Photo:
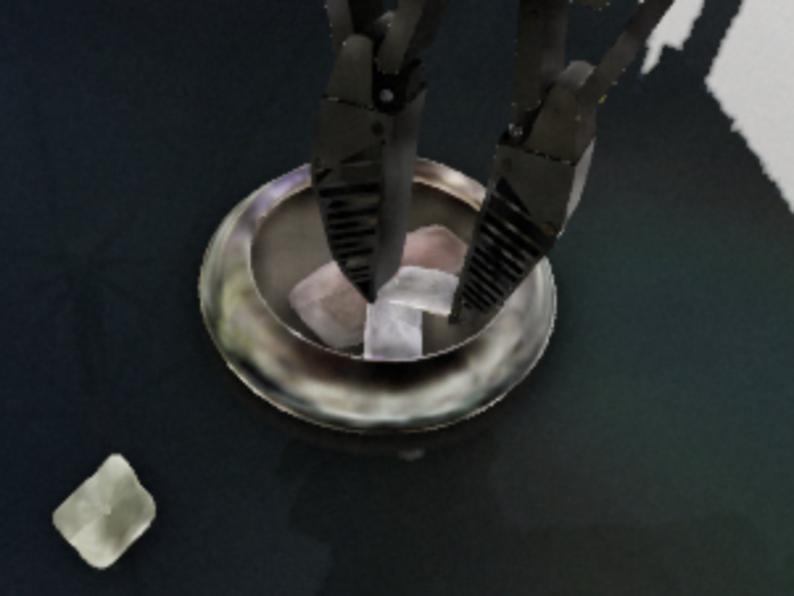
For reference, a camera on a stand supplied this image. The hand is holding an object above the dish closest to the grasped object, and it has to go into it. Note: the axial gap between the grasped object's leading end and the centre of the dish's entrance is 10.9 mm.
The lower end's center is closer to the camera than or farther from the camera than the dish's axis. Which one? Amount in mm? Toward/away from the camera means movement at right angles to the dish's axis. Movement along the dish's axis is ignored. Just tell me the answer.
Closer, 25.0 mm
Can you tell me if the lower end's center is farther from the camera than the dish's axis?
No
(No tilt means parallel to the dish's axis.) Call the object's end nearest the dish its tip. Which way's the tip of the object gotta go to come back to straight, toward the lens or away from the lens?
Away
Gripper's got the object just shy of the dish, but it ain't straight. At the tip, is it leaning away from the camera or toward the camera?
Toward
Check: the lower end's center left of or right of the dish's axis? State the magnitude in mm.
Right, 15.2 mm
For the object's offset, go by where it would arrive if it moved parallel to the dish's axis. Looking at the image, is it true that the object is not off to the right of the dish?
No
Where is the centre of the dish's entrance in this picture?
[383, 252]
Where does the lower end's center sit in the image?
[424, 293]
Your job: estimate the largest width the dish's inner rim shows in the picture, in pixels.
270 px
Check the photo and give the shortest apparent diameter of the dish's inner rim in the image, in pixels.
198 px
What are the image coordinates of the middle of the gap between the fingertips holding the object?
[423, 293]
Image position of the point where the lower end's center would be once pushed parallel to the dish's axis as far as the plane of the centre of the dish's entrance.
[420, 315]
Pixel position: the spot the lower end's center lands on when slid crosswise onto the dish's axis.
[386, 229]
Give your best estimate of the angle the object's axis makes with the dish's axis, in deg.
26°
